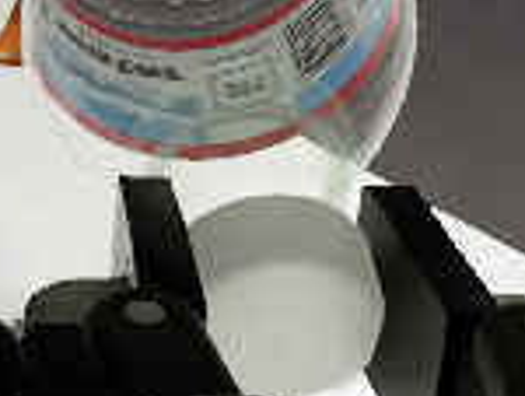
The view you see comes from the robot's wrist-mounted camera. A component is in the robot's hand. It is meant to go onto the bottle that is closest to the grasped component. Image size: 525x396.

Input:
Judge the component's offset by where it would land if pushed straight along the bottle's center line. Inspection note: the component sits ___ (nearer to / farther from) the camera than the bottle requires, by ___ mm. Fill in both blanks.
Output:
Farther from, 3.5 mm
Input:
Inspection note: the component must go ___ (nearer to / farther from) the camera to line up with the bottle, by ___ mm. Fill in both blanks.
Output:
Nearer to, 3.5 mm
